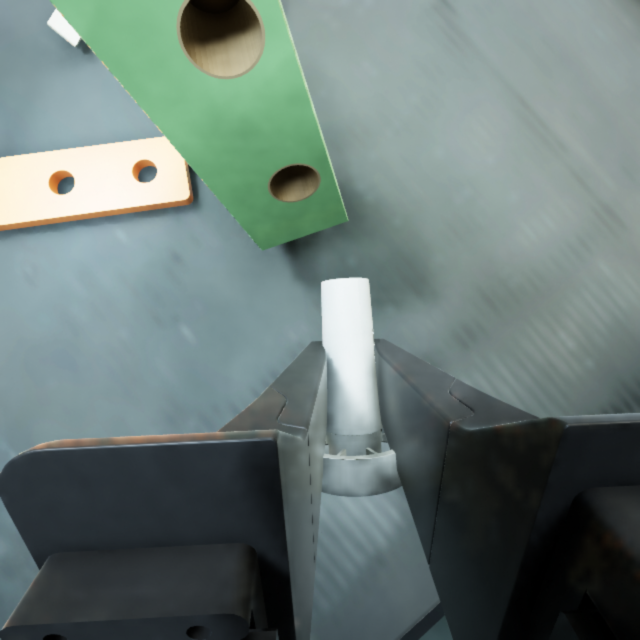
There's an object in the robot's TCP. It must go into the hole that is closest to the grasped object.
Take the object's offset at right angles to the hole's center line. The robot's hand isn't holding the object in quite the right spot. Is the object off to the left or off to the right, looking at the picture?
It's off to the right.
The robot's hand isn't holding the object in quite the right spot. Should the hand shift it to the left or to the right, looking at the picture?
It should shift it to the left.
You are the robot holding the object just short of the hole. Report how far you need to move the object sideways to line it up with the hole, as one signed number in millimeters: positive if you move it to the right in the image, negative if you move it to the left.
-7 mm
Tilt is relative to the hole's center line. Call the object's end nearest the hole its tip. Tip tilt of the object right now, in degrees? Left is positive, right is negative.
-11.4°
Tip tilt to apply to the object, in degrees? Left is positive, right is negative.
+11.4°
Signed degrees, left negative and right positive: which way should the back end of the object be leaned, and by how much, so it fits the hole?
+11.4°
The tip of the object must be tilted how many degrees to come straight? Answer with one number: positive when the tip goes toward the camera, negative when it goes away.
-18.8°
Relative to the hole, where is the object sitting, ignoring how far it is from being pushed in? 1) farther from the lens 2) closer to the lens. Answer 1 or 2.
1
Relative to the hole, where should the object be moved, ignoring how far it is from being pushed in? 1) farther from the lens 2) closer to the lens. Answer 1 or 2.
2
